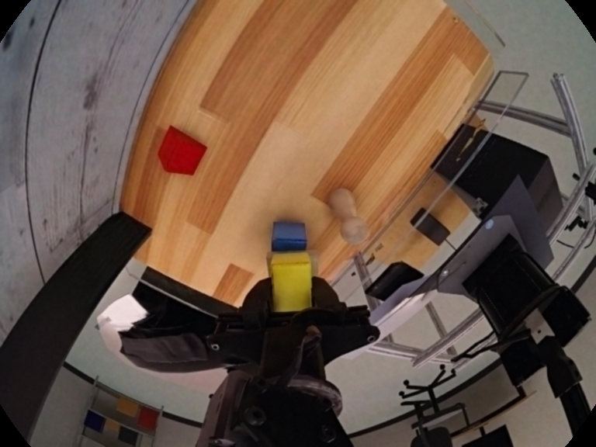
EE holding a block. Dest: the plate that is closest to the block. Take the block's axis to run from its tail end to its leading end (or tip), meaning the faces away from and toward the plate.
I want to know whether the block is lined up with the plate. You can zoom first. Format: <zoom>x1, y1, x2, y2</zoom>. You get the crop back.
<zoom>240, 230, 350, 340</zoom>
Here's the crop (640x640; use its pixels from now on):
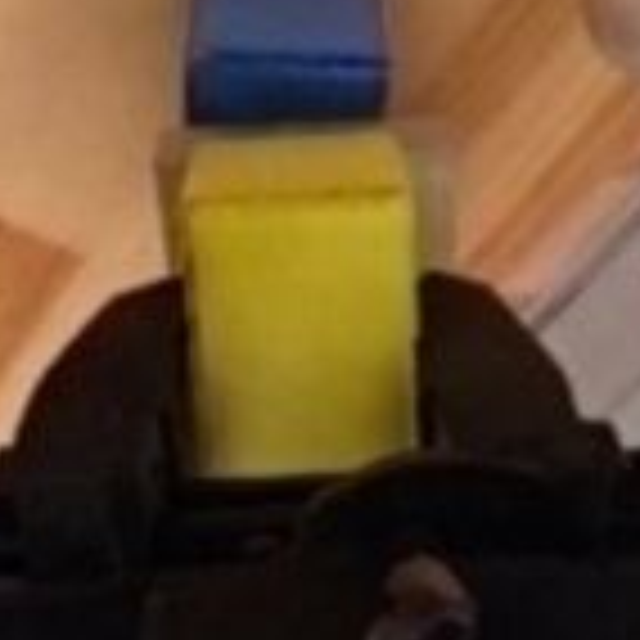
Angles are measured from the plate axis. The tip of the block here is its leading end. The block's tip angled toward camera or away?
away
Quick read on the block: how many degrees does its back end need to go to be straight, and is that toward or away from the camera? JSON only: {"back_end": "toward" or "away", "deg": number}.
{"back_end": "away", "deg": 23}
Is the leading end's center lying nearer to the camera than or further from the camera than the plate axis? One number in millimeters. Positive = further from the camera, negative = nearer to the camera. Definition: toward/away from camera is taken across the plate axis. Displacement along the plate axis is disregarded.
0.3
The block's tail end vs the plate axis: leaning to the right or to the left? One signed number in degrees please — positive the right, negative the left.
0
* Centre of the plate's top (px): (311, 275)
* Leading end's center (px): (308, 337)
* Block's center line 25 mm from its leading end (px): (308, 412)
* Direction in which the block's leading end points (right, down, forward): [-0.02, -0.13, 0.99]
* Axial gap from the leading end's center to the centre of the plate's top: 12.5 mm
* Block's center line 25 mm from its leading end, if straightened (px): (311, 472)
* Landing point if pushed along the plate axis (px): (307, 277)
